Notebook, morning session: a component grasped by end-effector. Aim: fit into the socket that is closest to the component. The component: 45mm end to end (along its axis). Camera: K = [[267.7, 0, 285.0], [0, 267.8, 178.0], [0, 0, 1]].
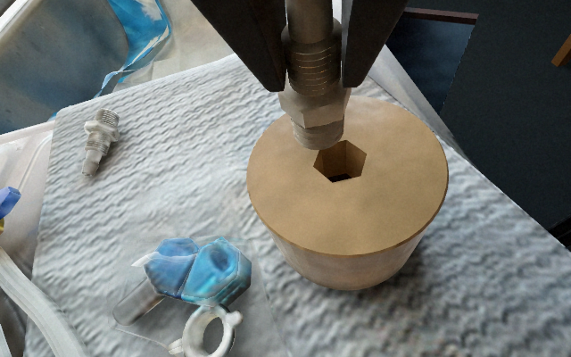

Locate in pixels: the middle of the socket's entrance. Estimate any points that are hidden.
(339, 160)
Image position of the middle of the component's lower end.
(318, 130)
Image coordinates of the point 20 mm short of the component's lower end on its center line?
(313, 71)
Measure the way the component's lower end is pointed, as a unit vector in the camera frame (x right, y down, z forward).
[0.15, 0.45, 0.88]
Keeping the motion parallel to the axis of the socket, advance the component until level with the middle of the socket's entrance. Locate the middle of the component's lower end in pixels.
(322, 166)
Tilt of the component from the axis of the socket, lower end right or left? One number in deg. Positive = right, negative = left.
-2
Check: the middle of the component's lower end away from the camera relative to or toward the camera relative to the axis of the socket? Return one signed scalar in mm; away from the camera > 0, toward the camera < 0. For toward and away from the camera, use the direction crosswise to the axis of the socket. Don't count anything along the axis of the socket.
-2.1
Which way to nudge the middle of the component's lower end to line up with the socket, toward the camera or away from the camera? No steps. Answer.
away
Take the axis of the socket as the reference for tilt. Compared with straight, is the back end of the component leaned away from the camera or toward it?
Toward the camera
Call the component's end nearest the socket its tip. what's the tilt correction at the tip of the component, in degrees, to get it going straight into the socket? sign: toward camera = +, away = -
+6°
